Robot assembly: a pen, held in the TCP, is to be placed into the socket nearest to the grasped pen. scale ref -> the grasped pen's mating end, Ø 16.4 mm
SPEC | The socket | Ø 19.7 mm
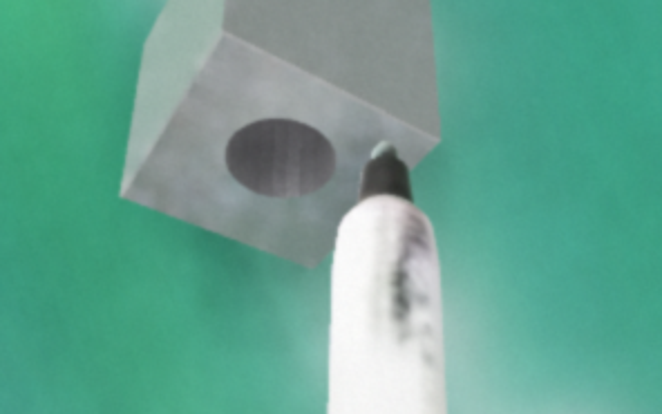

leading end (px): (384, 145)
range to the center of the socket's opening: 16.4 cm
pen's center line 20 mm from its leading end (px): (385, 237)
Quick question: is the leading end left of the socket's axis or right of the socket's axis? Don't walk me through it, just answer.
right
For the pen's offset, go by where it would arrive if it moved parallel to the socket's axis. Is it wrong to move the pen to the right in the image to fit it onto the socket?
Yes
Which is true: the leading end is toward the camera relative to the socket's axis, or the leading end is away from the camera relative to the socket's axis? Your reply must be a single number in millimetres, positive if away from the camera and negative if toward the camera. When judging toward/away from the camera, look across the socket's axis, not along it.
-8
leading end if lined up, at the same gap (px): (280, 178)
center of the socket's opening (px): (281, 160)
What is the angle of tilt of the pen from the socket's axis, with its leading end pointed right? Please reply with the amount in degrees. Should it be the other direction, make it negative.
1
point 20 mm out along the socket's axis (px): (277, 249)
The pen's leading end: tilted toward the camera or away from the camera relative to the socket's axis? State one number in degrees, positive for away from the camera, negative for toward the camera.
1
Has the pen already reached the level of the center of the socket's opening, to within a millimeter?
no
